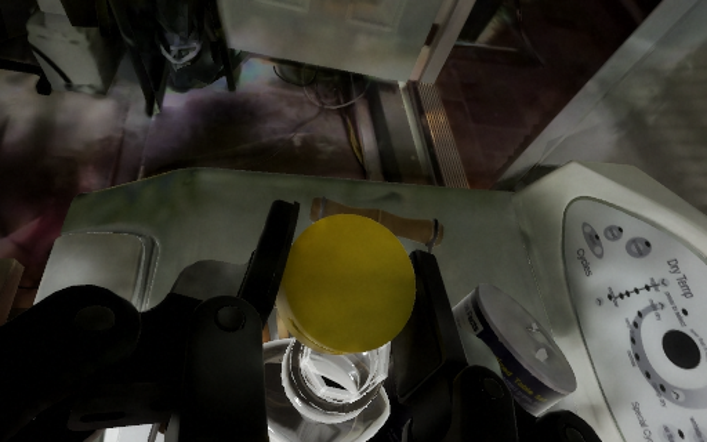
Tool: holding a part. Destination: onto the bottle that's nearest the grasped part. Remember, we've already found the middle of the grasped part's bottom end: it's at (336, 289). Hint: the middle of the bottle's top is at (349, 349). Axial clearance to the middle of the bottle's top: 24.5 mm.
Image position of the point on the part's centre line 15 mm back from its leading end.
(353, 279)
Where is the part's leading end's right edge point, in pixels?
(392, 295)
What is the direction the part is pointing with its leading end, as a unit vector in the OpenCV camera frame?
[-0.33, 0.32, 0.89]
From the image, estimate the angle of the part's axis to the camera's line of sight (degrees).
19°
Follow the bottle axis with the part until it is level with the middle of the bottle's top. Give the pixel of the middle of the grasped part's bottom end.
(321, 316)
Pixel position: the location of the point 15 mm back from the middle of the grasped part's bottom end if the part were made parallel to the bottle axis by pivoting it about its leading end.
(347, 268)
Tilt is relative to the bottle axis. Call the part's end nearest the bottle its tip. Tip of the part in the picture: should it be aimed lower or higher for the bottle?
lower
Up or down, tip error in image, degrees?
Up 11°
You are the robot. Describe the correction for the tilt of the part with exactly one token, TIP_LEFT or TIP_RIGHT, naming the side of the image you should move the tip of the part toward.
TIP_RIGHT
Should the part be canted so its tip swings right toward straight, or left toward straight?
Right
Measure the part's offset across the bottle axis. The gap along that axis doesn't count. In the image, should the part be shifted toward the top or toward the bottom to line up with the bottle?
Toward the bottom
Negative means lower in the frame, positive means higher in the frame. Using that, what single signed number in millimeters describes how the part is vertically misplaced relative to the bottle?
+10.3 mm
